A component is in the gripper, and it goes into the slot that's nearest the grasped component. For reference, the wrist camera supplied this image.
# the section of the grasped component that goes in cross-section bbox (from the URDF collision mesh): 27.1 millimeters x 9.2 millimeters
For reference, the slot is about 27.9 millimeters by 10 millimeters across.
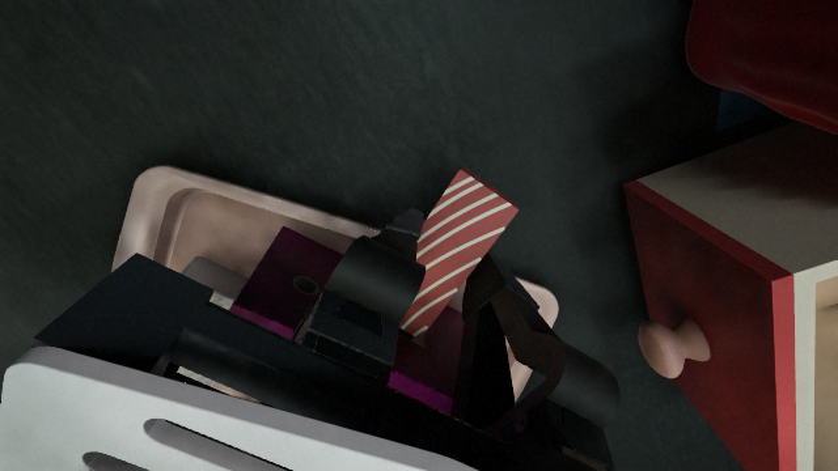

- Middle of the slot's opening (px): (392, 324)
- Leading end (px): (395, 318)
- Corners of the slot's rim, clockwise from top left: (365, 305), (418, 330), (419, 344), (363, 319)
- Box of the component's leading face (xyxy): [367, 297, 422, 340]
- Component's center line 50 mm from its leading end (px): (457, 231)
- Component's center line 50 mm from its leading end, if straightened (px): (455, 230)
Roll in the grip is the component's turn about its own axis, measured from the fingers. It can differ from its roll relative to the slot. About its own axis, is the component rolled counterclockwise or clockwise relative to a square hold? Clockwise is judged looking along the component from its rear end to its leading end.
Clockwise
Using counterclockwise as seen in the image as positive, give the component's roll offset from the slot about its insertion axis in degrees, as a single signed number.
-12
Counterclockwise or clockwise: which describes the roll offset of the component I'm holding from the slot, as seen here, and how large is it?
Clockwise, 12°.
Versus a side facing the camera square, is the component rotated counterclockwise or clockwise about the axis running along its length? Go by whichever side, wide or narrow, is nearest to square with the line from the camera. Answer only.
Counterclockwise
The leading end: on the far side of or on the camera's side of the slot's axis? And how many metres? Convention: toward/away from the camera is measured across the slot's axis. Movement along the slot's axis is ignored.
Far side, 0.0008 m
